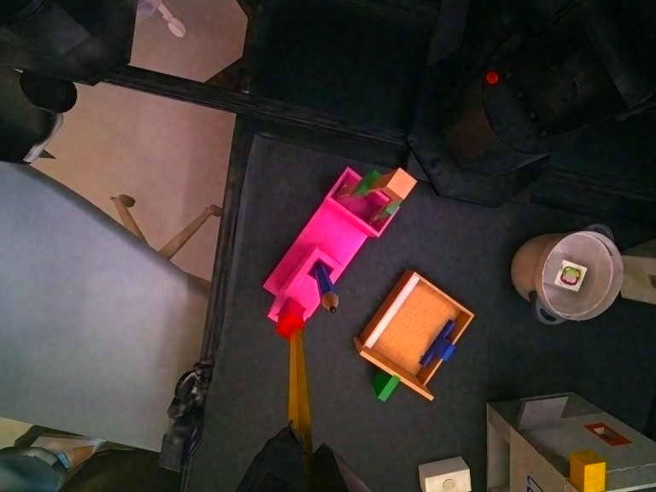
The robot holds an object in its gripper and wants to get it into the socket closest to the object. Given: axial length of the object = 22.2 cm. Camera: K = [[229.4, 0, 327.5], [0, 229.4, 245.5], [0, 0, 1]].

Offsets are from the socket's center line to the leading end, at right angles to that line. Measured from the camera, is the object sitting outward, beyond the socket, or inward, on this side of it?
Inward
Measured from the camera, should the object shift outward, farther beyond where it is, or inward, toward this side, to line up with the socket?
Outward
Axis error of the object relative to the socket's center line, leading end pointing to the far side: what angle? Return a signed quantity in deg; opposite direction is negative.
5
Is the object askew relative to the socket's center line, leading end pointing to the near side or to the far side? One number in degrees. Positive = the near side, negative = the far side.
-5
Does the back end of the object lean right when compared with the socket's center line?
Yes
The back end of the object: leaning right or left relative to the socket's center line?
Right
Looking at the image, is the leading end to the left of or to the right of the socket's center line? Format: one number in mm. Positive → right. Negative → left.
-1
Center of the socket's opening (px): (291, 311)
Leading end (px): (290, 306)
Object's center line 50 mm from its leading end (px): (290, 323)
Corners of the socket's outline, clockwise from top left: (288, 296), (306, 308), (293, 326), (275, 314)
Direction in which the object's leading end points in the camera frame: [-0.15, 0.02, 0.99]
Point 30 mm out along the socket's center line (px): (288, 323)
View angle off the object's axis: 14°
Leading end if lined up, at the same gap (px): (290, 313)
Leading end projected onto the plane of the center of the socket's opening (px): (291, 305)
